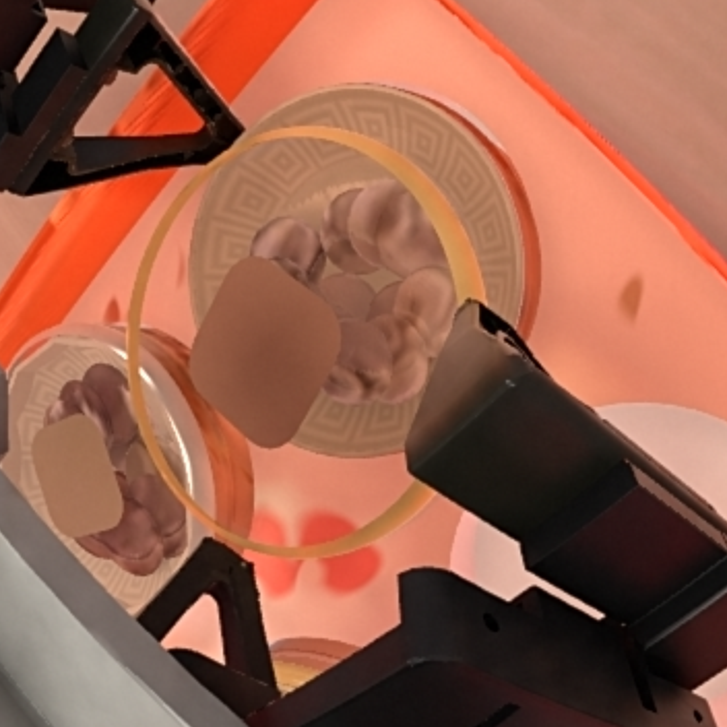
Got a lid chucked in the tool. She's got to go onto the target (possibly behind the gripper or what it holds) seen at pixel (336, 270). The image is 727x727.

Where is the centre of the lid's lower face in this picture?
[300, 342]

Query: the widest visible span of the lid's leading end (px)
414 px

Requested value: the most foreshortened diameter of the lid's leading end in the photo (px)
342 px

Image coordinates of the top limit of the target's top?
[327, 85]

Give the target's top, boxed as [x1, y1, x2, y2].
[189, 83, 522, 457]

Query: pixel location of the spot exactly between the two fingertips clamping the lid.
[341, 451]

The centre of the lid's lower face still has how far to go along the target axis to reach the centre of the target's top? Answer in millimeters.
15.6 mm

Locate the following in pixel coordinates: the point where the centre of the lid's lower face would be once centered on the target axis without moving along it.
[309, 269]

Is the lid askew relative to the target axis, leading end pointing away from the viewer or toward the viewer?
toward

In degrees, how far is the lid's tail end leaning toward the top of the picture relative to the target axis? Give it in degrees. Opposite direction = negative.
6

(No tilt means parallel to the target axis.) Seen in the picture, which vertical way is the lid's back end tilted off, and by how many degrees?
Up, 6°

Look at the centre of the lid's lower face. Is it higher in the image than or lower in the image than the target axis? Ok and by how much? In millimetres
lower, 19.4 mm

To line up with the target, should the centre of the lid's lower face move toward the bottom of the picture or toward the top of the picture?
up

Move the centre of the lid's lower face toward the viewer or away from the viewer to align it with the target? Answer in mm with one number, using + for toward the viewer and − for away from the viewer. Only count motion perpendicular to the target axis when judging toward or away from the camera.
3.9

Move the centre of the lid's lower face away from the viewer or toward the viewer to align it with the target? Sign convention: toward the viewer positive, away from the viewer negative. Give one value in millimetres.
3.9

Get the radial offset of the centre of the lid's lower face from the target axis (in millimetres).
19.8 mm
